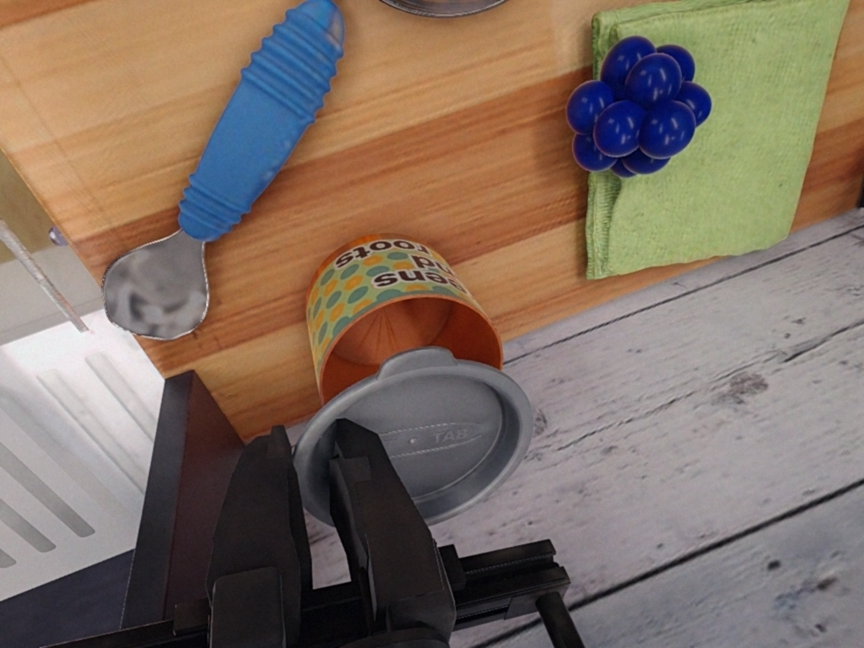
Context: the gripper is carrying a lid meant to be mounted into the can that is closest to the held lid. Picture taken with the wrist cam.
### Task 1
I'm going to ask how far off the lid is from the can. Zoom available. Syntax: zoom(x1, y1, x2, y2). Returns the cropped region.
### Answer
zoom(210, 210, 590, 590)
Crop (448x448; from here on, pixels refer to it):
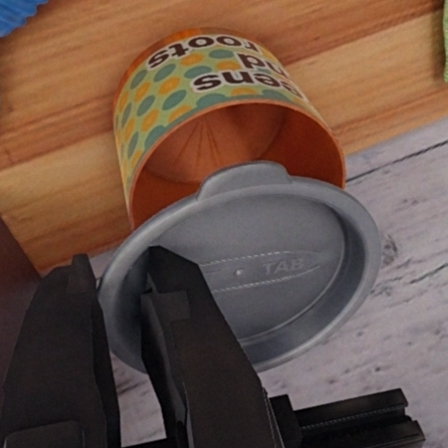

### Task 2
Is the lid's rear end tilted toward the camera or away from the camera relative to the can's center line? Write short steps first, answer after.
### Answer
If it were straight, the lid would be seen about 46° from end-on
It's seen about 51° from end-on
Its rear end leans 51 - 46 = 5° away from the camera, so its leading end points toward the camera
Answer: away

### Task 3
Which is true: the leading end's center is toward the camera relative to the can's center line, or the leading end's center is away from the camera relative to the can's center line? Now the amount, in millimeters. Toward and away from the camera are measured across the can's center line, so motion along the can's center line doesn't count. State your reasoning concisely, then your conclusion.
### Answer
Leading end at [239, 271], can at [241, 198]
Gap along the axis ≈ 33.0 mm
Pushed straight in, it lands at [210, 189]
Its miss has a component of 19.6 px toward the camera
Scale that way ≈ 2.81 px/mm
Offset = 19.6 / 2.81 = 7.0 mm
Answer: toward, 7.0 mm
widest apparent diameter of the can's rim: 217 px
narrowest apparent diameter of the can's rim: 166 px
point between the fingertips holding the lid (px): [119, 292]
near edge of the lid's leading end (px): [207, 192]
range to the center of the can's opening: 17.7 cm
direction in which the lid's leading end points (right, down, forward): [-0.27, -0.58, 0.77]
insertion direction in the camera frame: [-0.27, -0.51, 0.82]
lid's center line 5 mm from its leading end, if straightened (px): [244, 287]
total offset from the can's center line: 9.9 mm
